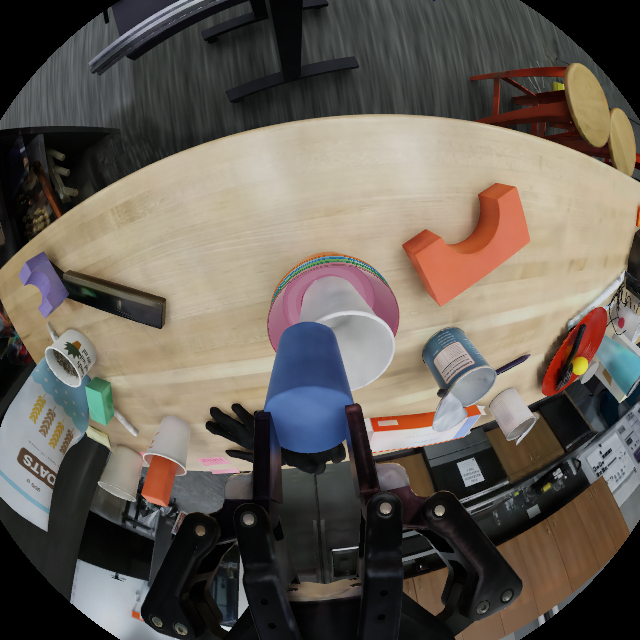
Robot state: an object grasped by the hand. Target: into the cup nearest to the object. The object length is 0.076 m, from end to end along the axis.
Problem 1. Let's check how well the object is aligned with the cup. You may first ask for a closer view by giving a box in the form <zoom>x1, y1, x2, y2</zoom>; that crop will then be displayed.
<zoom>140, 190, 450, 500</zoom>
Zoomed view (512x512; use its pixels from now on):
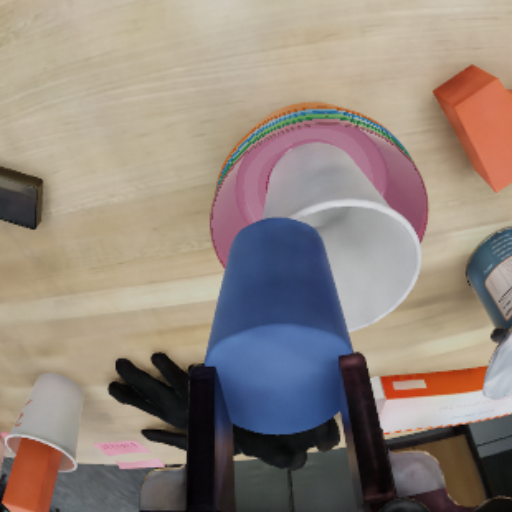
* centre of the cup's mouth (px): (336, 278)
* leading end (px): (277, 259)
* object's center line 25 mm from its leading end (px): (279, 289)
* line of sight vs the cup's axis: 42°
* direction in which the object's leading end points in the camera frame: [-0.07, -0.33, 0.94]
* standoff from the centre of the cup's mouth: 6.4 mm
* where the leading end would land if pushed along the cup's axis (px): (277, 250)
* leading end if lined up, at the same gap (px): (338, 287)

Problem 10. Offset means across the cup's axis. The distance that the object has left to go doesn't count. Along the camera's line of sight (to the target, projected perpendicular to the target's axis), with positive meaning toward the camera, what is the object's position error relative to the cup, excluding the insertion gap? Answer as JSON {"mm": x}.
{"mm": 20.6}

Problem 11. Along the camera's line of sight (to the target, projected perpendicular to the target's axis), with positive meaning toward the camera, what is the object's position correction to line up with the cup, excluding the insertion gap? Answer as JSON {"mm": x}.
{"mm": -20.6}

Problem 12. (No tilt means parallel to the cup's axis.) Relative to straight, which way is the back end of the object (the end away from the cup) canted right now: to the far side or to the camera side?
Camera side

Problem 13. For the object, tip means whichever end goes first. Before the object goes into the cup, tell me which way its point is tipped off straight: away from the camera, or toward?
Away
